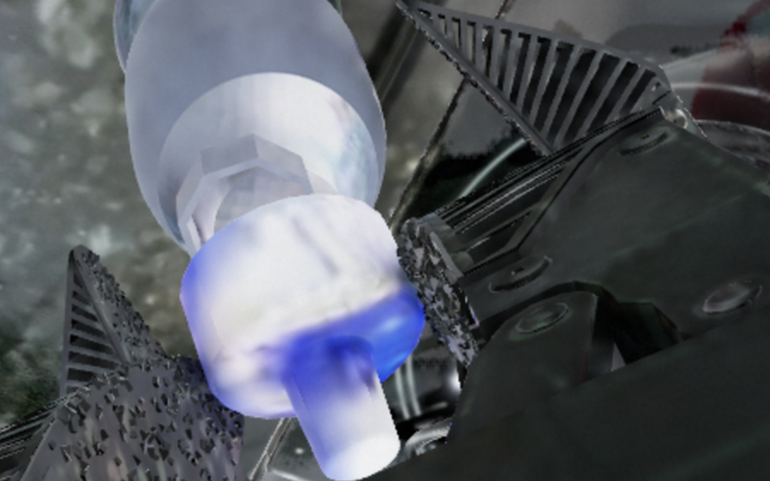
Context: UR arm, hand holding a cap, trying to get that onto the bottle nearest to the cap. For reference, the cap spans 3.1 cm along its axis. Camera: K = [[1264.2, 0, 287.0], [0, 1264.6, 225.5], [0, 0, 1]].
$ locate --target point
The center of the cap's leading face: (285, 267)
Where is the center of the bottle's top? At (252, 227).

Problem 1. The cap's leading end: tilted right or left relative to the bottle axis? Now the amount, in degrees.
7° left

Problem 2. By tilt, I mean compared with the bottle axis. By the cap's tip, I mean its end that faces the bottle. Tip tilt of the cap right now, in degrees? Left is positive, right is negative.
+7°

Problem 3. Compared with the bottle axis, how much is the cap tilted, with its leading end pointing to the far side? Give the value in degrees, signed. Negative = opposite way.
-29

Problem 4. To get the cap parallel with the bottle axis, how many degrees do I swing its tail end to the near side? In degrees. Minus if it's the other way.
29

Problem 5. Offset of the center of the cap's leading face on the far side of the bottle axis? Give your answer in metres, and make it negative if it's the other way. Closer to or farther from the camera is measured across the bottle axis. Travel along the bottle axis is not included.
-0.0094
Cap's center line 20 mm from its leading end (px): (333, 387)
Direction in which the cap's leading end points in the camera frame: [-0.30, -0.74, 0.60]
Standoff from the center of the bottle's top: 0.0380 m
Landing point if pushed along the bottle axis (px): (261, 171)
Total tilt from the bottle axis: 30°
